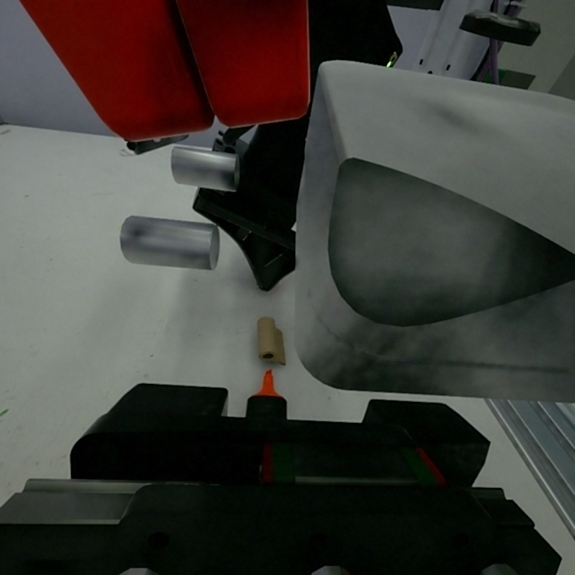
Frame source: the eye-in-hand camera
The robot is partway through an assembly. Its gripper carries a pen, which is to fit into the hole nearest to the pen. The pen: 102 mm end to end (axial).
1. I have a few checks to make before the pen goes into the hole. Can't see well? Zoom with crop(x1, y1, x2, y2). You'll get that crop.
crop(210, 320, 310, 420)
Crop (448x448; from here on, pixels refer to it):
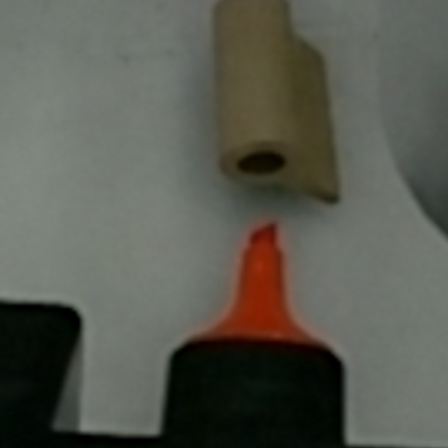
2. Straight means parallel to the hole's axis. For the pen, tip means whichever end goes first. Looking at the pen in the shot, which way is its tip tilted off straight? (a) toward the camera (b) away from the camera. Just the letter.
b
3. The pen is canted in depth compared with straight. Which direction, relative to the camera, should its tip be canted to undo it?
Toward the camera
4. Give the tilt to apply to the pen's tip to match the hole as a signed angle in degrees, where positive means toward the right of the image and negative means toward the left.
-6°
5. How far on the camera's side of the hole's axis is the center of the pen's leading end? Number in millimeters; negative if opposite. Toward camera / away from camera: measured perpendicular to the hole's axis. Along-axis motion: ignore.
1.7
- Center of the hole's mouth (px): [261, 163]
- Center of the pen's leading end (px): [265, 224]
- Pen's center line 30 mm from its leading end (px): [257, 384]
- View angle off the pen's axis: 51 deg
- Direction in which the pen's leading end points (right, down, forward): [-0.02, -0.53, 0.85]
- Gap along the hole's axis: 12.8 mm
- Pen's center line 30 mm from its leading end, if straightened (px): [277, 404]
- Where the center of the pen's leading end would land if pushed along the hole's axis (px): [260, 158]
